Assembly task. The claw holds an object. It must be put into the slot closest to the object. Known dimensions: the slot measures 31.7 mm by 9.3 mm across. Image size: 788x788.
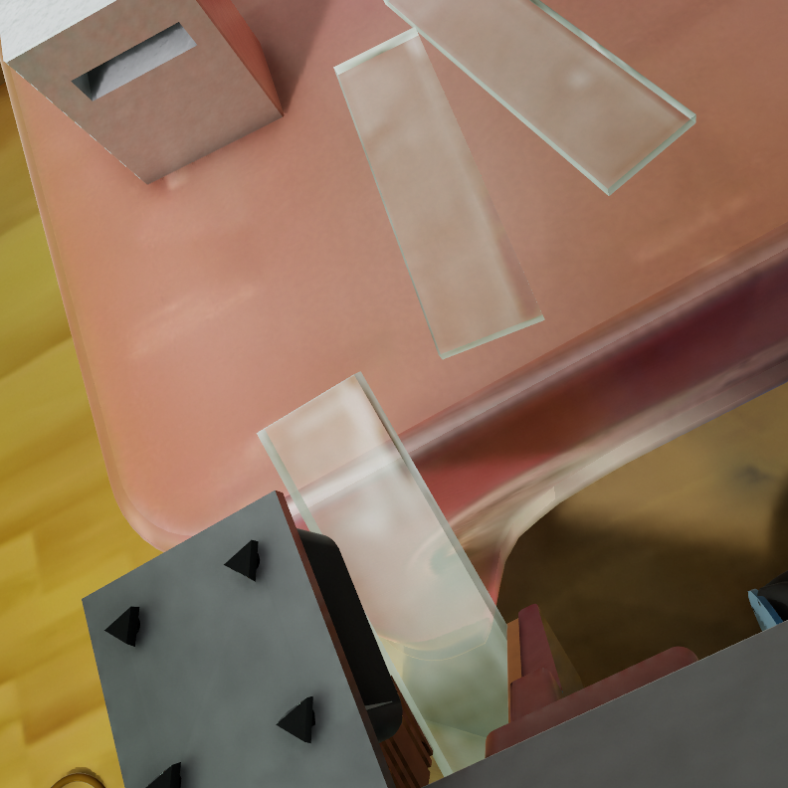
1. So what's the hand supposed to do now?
Swing the object's tail end 14.7° to the left and 17.6° nearer to the camera, pivoting on its leading end. Twist it 12.9° clockwise, as seen from its tail end. Shift the object 19 mm to the left and 8 mm nearer to the camera. Then push it straight in.
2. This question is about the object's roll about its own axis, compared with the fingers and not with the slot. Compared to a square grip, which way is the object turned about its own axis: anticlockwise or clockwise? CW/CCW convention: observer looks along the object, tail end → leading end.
anticlockwise
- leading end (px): (307, 402)
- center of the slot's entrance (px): (134, 63)
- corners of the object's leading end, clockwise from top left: (256, 433), (353, 374), (360, 371), (264, 428)
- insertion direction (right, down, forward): [-0.26, -0.84, 0.48]
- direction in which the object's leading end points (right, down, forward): [-0.50, -0.85, 0.16]
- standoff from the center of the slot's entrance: 96 mm
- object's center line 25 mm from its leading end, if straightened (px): (341, 521)
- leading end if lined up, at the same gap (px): (213, 414)
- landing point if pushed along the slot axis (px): (211, 67)
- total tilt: 22.8°
